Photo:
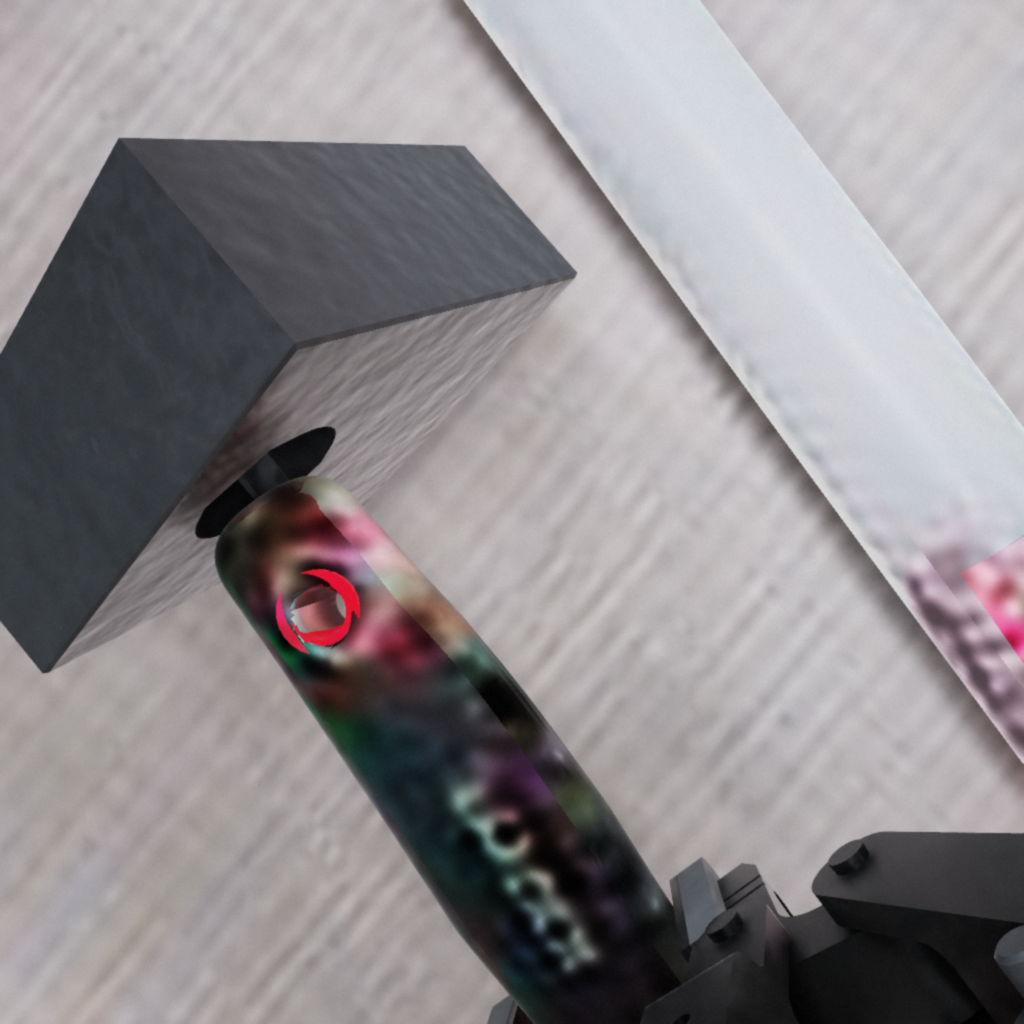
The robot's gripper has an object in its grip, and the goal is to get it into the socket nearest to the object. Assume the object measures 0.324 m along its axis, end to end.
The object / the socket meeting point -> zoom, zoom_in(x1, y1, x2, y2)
zoom_in(20, 340, 650, 970)
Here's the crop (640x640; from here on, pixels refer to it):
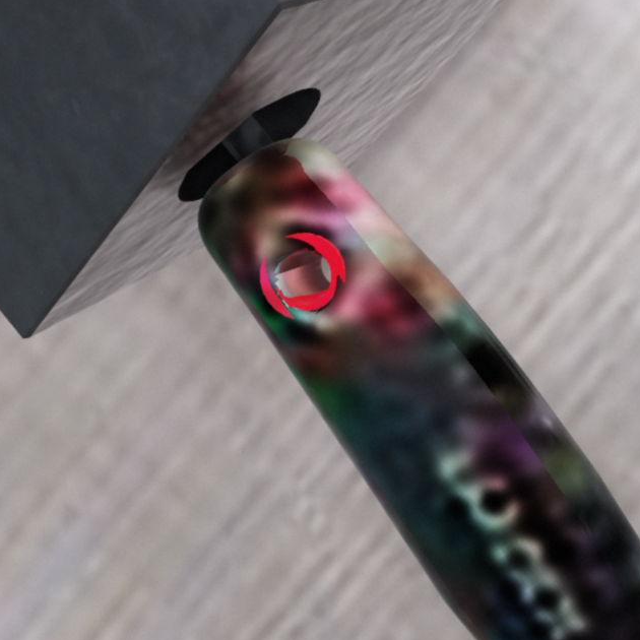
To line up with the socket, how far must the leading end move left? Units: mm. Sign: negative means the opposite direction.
-4
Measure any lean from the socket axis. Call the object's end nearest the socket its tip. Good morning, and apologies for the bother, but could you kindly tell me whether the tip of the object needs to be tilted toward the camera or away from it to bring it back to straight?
Away
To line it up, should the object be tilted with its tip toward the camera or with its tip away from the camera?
Tilt it 3° with its tip away from the camera.
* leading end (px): (240, 167)
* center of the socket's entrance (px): (251, 145)
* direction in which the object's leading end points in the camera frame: [-0.64, -0.77, 0.02]
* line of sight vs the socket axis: 76°
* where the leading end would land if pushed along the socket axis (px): (233, 159)
